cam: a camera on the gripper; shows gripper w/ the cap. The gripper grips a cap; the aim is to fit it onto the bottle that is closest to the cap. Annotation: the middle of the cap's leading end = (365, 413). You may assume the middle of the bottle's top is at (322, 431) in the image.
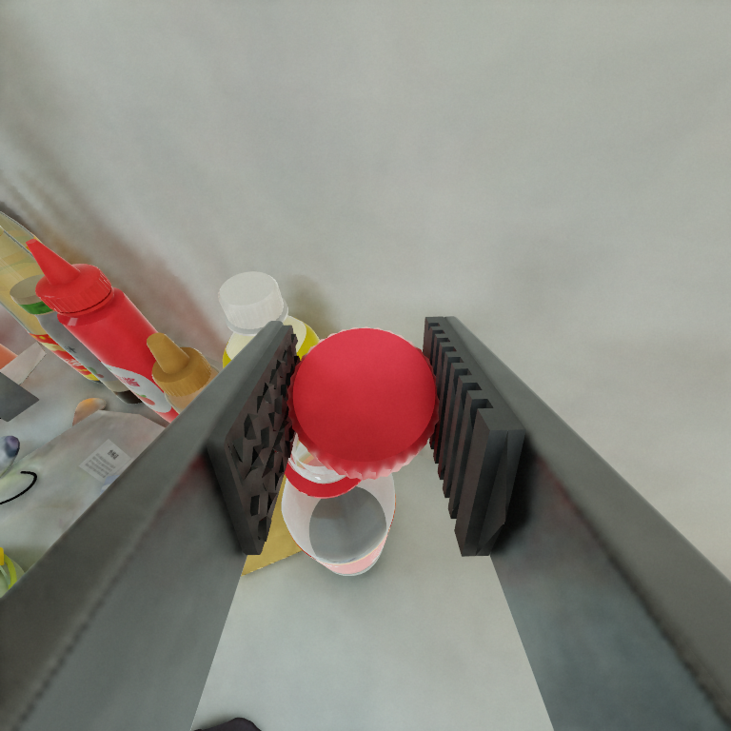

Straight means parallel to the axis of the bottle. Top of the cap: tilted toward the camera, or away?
Toward
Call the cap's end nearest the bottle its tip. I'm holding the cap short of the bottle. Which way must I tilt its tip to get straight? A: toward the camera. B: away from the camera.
A
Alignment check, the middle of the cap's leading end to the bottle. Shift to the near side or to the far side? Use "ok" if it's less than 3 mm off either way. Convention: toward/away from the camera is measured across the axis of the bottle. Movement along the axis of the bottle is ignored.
Far side
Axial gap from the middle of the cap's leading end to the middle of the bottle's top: 22.8 mm
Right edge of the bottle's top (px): (362, 424)
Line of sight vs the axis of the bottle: 26 deg
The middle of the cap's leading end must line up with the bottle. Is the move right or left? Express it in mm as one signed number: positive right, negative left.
-12.2
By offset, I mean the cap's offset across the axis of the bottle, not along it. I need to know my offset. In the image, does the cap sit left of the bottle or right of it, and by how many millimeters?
Right of it, 12.2 mm
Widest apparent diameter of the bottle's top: 83 px
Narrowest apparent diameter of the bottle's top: 73 px
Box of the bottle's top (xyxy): [281, 396, 362, 471]
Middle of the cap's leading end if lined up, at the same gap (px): (311, 392)
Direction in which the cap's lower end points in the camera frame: [0.01, 0.44, 0.90]
